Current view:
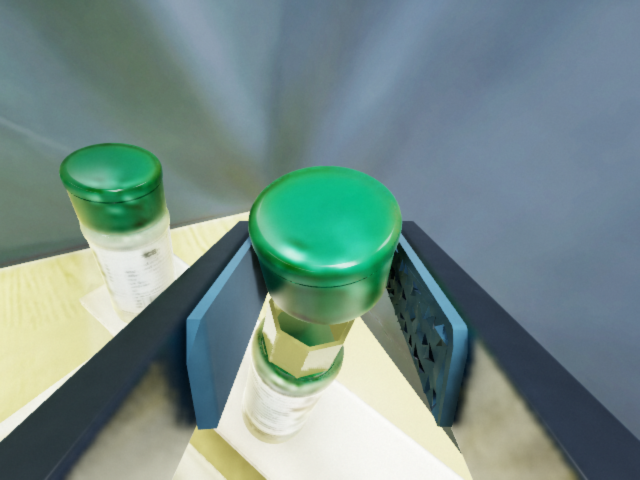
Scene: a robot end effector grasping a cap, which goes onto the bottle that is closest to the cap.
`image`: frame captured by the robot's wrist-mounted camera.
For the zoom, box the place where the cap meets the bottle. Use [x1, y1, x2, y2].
[200, 170, 420, 390]
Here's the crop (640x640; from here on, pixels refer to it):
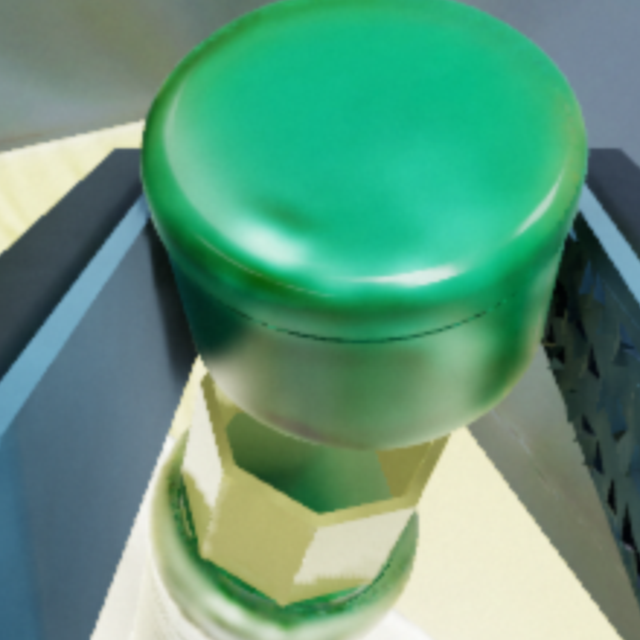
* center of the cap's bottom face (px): (366, 287)
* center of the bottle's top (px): (328, 405)
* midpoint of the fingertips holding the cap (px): (365, 239)
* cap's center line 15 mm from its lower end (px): (363, 183)
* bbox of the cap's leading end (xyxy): [188, 158, 546, 452]
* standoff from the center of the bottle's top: 20.3 mm
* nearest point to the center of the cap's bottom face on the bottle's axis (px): (371, 291)
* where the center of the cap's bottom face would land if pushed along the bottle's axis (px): (324, 401)
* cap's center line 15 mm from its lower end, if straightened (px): (407, 176)
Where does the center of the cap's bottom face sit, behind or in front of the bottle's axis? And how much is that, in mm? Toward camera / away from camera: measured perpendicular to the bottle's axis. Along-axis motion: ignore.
0.3 mm behind
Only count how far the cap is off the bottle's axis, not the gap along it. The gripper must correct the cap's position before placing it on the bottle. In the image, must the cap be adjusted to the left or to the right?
To the right
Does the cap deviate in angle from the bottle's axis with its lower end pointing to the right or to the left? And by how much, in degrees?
13° right
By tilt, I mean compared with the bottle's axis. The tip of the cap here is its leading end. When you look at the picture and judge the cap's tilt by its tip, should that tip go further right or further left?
The tip should go further left.
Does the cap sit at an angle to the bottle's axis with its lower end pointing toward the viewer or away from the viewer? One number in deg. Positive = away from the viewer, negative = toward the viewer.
9
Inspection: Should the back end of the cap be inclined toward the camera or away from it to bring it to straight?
The back end should be inclined 9° away from the camera.
